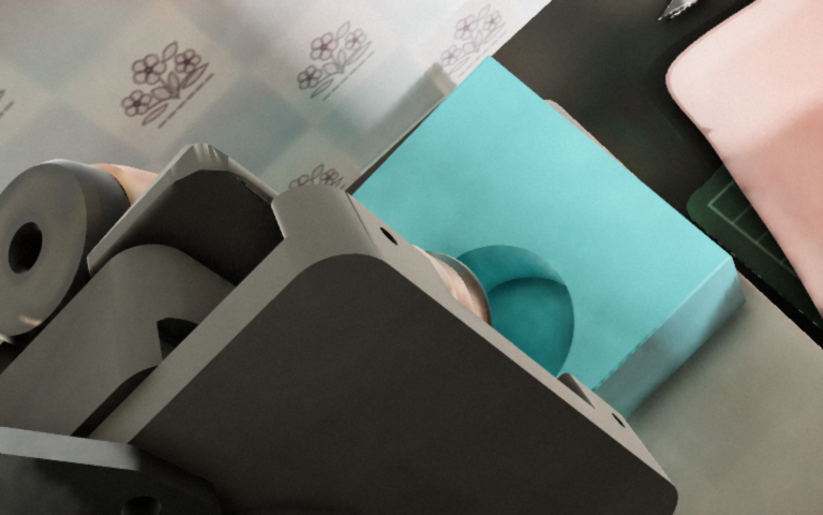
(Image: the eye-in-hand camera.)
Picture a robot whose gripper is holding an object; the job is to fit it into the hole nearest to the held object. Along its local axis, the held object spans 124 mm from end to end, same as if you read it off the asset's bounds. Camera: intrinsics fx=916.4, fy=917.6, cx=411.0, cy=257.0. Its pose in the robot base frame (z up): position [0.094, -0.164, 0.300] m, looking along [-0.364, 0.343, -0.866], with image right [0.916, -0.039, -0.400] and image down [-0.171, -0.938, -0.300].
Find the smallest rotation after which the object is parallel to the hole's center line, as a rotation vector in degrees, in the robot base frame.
[-5, 9, 0]

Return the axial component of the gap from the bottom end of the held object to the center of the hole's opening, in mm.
7.4

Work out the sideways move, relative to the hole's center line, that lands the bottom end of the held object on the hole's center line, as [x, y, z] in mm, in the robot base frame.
[17.5, 1.4, 0.0]

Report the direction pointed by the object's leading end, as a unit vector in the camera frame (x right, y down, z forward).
[0.54, 0.19, 0.82]

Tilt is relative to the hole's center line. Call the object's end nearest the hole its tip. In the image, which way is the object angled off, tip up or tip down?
Tip up

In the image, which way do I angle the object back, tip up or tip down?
Tip down

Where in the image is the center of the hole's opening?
[488, 328]

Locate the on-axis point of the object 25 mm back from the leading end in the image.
[368, 324]

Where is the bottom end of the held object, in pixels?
[419, 336]

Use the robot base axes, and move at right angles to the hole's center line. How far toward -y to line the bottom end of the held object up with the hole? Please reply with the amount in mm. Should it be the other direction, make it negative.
-1.4

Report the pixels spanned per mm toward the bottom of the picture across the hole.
3.5

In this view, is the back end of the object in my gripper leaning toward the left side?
Yes

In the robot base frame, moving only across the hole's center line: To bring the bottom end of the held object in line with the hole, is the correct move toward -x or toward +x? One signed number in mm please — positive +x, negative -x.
+17.5

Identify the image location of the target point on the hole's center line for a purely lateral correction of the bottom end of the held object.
[479, 322]

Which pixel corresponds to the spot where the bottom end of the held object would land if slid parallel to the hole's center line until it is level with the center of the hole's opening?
[430, 342]

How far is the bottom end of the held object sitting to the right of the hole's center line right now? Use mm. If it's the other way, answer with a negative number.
-17.5

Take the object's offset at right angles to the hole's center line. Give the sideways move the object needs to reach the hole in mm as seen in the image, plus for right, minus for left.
+17.5 mm

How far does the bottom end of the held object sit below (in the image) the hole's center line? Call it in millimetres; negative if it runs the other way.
+2.2

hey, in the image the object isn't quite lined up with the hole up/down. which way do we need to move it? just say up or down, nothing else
up
